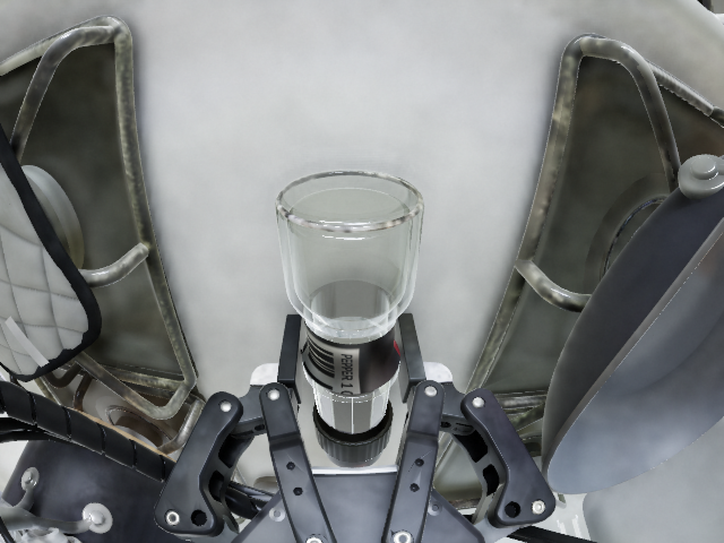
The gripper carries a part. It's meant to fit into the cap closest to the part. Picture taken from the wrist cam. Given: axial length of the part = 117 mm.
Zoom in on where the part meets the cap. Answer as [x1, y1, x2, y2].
[110, 90, 540, 520]
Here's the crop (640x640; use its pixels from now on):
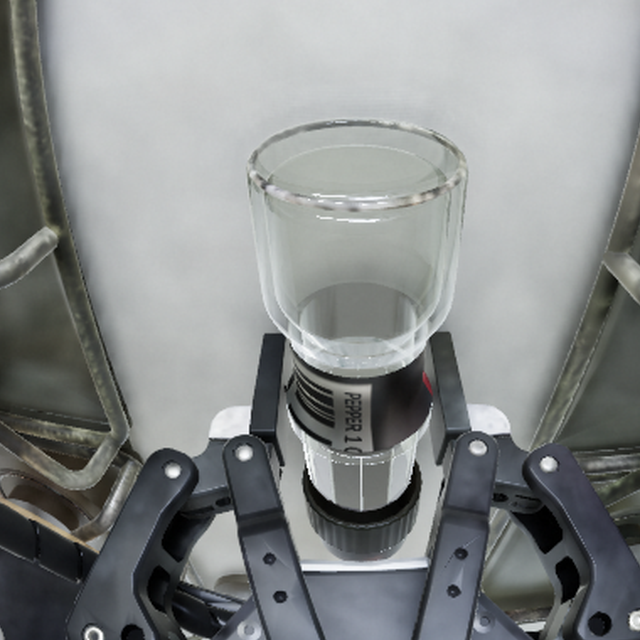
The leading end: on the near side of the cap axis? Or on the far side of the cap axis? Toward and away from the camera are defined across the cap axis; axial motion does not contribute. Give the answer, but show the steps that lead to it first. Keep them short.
Leading end at [360, 466], cap at [361, 477]
Gap along the axis ≈ 3.5 mm
Pushed straight in, it lands at [360, 472]
Its miss has a component of 5.2 px to the far side
Scale that way ≈ 2.23 px/mm
Offset = 5.2 / 2.23 = 2.3 mm
Answer: Far side
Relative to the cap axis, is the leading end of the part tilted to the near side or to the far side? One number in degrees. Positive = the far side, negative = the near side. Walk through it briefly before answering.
If it were straight, the part would be seen about 36° from end-on
It's seen about 32° from end-on
Its tail end leans 36 - 32 = 4° to the near side, so its leading end points to the far side
Answer: +4
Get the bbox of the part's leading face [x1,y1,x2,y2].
[309, 426, 412, 512]
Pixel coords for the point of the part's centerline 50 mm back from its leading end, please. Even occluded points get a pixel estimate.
[359, 373]
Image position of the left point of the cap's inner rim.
[307, 477]
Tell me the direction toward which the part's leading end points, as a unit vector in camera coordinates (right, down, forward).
[-0.02, 0.81, 0.58]
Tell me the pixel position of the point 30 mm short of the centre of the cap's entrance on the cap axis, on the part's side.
[361, 424]
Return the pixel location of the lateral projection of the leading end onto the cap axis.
[361, 472]
